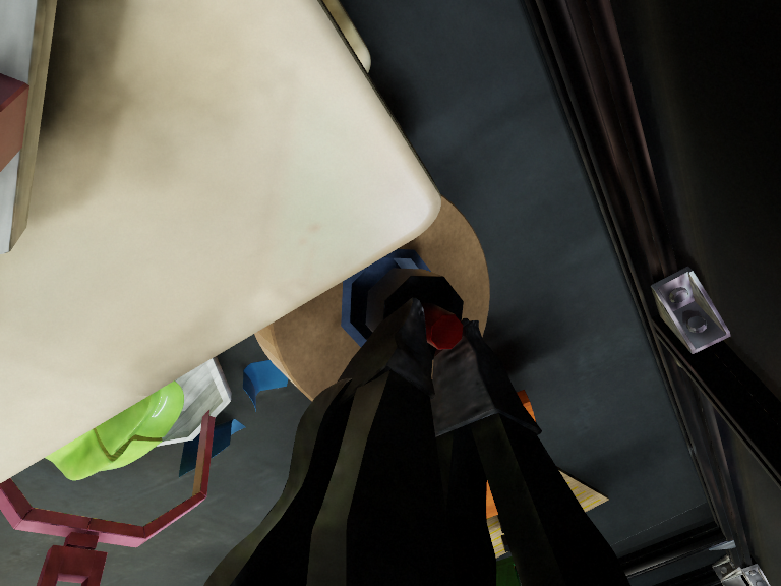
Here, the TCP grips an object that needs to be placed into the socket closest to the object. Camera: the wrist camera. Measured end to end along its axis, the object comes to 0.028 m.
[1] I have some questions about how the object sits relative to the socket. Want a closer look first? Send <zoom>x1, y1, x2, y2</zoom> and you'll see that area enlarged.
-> <zoom>330, 190, 530, 390</zoom>
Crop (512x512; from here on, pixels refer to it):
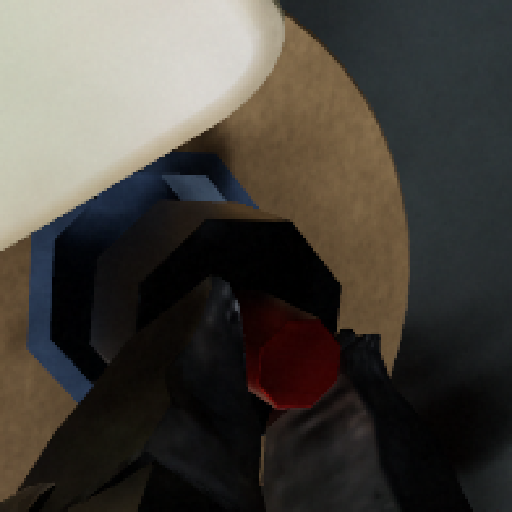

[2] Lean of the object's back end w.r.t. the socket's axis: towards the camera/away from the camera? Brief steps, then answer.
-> If it were straight, the object would be seen about 29° from end-on
It's seen about 26° from end-on
Its back end leans 29 - 26 = 3° towards the camera, so its leading end points away from the camera
So: towards

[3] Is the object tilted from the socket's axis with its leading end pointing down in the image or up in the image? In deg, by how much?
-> up, 6 degrees

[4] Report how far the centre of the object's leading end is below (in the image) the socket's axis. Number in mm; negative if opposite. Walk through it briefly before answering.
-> Leading end at (189, 301), socket at (158, 288)
Gap along the axis ≈ 7.3 mm
Pushed straight in, it lands at (160, 293)
Its miss has a component of 3.7 px down in the image
Scale that way ≈ 8.17 px/mm
Offset = 3.7 / 8.17 = 0.5 mm
So: 0.5
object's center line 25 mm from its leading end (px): (284, 355)
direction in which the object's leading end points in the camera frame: [-0.36, -0.19, 0.92]
